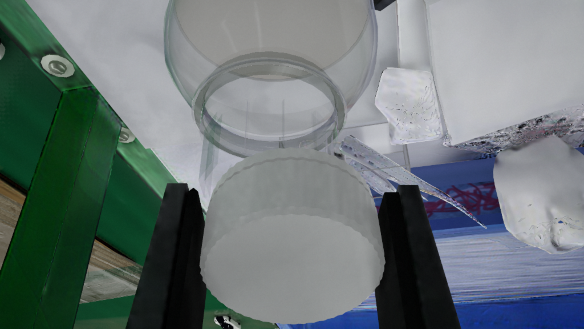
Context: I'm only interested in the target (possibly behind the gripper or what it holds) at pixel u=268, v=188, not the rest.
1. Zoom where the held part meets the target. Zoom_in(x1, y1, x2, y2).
zoom_in(150, 19, 460, 329)
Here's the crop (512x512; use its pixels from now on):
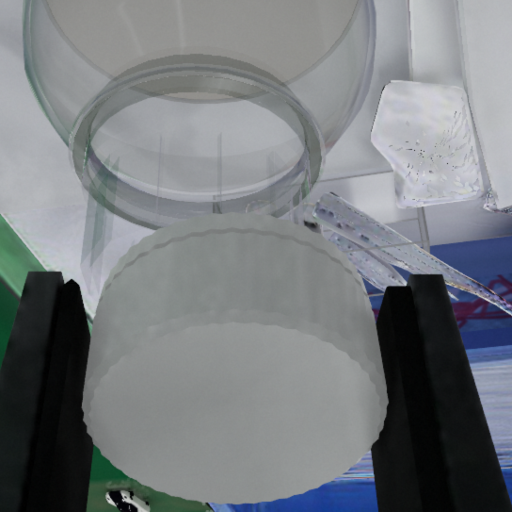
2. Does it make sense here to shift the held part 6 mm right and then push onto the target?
No. That move goes the wrong way. Swing the held part's back end 16 degrees away from the camera, pivoting on its leading end. Shift the held part 6 mm left. Then push it straight on.
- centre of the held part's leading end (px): (233, 317)
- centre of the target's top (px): (194, 280)
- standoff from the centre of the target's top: 6 mm
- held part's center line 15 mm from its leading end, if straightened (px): (234, 418)
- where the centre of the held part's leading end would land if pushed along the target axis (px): (233, 281)
